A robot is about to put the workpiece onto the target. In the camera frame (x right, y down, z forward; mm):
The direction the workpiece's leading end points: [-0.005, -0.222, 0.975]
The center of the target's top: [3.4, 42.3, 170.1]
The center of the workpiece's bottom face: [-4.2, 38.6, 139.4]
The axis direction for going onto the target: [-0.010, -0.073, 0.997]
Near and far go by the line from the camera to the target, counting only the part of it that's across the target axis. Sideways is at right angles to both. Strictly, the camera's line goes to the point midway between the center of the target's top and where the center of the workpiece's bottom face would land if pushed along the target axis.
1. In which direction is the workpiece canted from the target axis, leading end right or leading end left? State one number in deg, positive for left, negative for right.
0

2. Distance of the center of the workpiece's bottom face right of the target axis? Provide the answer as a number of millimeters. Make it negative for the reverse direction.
-7.8

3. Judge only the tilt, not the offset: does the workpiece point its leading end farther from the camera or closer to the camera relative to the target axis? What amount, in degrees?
closer, 9 degrees

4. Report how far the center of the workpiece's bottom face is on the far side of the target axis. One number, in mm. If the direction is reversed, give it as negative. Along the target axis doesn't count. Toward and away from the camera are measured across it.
-6.1
